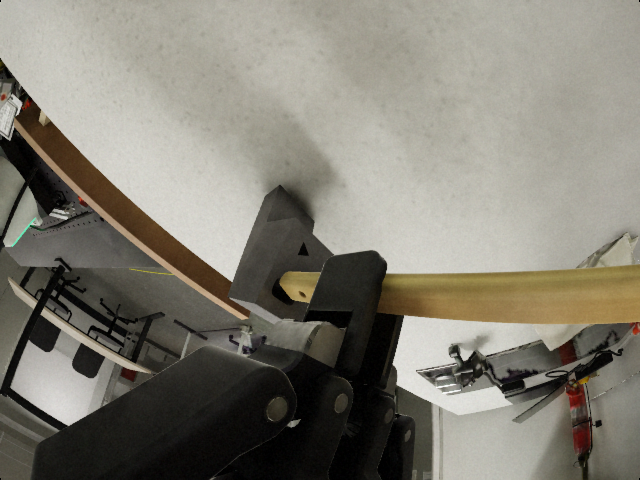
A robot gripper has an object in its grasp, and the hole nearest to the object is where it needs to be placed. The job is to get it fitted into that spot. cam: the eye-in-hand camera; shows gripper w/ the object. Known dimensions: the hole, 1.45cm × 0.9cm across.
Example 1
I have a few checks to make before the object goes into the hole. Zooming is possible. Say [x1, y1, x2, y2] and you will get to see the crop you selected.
[230, 230, 330, 330]
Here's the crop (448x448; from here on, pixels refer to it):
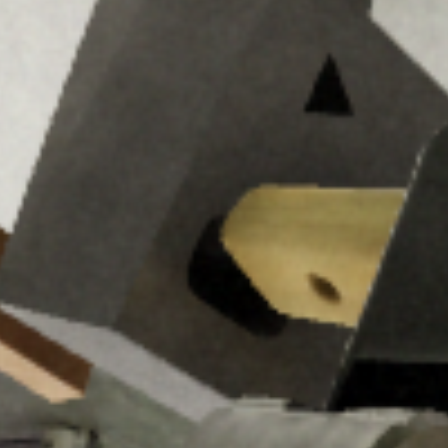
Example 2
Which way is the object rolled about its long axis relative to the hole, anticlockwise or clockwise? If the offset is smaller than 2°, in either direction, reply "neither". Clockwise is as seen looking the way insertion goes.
clockwise
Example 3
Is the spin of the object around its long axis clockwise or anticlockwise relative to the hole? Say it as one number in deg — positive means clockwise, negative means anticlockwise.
16.6
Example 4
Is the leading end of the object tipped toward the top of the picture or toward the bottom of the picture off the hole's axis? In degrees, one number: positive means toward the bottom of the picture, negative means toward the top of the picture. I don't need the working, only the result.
0.0
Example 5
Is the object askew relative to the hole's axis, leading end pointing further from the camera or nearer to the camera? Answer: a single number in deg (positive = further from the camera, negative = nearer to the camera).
3.5
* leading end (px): (261, 249)
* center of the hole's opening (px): (246, 278)
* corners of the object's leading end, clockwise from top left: (249, 179), (314, 265), (273, 317), (204, 231)
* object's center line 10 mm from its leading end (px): (326, 256)
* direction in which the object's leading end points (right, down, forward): [-0.69, 0.06, 0.72]
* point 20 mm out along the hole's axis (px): (391, 297)
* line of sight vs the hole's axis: 40.3°
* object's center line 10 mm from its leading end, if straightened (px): (331, 256)
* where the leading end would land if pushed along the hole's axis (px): (249, 248)
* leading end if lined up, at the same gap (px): (258, 280)
